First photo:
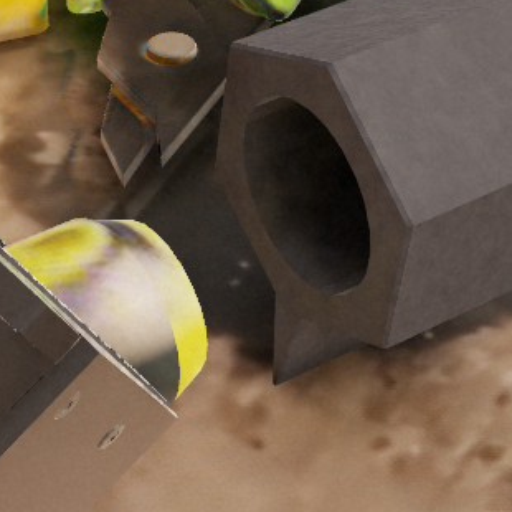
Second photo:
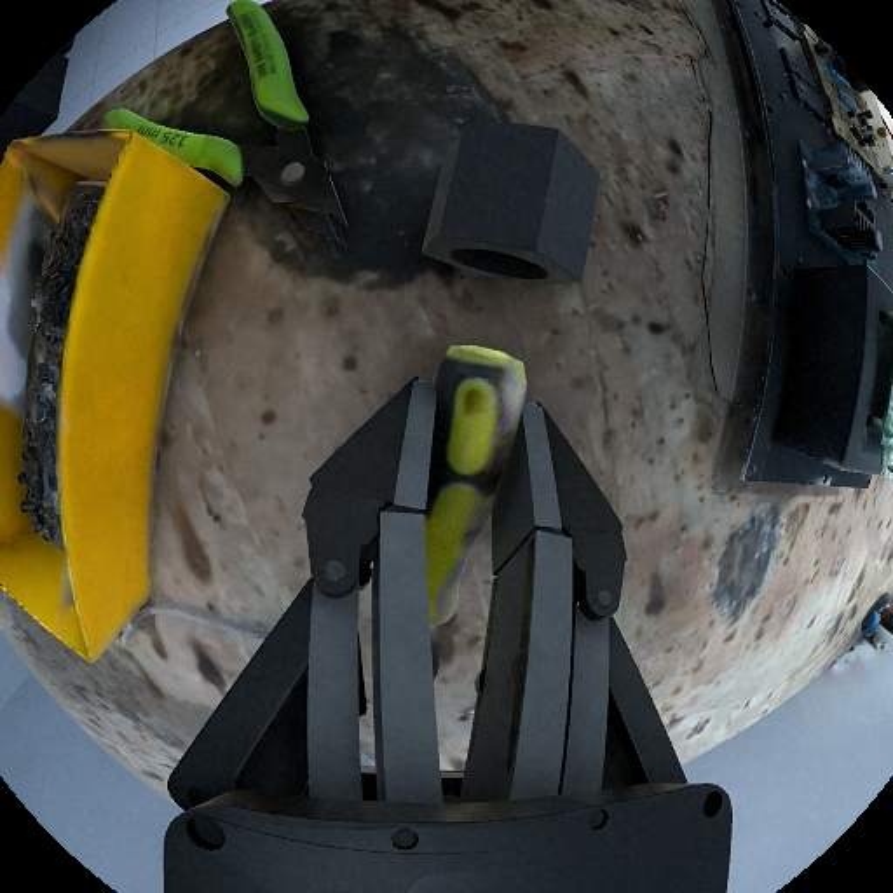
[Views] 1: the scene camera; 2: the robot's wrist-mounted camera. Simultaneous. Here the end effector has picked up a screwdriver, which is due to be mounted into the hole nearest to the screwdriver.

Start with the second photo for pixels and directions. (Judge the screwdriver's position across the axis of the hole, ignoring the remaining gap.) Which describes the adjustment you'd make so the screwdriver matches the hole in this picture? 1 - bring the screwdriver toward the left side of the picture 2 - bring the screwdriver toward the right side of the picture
1
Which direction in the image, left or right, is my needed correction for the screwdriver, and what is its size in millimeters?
Left, 2 mm
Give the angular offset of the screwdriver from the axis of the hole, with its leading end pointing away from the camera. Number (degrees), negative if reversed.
-1
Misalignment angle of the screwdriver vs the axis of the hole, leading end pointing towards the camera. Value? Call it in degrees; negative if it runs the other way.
+1
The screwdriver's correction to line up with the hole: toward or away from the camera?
Toward
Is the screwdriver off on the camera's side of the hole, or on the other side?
the other side
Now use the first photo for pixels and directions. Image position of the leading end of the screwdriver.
(169, 293)
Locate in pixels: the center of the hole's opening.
(305, 197)
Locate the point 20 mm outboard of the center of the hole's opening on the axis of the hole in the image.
(164, 255)
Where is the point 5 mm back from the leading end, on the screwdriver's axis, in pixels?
(132, 310)
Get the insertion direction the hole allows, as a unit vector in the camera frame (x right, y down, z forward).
[0.77, -0.39, 0.50]
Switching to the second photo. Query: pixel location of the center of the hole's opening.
(498, 264)
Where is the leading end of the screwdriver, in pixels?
(488, 348)
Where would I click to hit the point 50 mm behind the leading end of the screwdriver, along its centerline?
(448, 523)
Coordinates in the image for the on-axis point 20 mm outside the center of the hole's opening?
(482, 343)
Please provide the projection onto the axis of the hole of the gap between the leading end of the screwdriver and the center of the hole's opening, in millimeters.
21 mm
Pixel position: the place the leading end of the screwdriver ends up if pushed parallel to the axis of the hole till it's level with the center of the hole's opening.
(505, 269)
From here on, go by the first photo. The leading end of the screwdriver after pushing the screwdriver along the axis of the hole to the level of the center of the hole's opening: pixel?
(316, 231)
